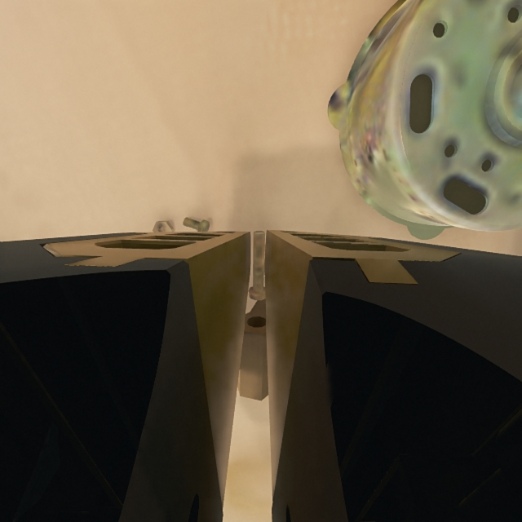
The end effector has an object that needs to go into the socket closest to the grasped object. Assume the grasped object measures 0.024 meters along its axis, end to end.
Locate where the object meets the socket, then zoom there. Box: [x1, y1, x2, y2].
[140, 170, 320, 350]
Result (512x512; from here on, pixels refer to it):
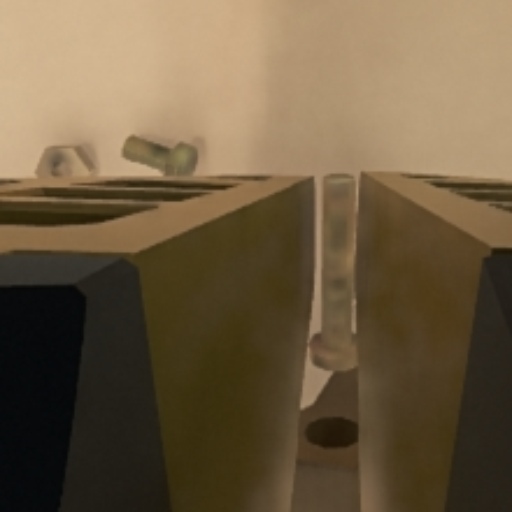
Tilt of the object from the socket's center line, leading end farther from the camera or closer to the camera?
farther
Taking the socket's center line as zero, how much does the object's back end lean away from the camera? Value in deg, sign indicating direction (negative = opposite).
-8
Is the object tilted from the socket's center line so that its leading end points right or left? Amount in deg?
0 degrees
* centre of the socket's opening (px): (333, 432)
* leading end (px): (335, 357)
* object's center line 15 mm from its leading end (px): (338, 247)
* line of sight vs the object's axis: 57 degrees
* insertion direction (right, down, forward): [-0.03, 0.95, 0.30]
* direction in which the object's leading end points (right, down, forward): [-0.02, 0.90, 0.43]
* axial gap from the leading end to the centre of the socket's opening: 10 mm
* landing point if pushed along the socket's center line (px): (334, 429)
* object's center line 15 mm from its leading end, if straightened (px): (339, 241)
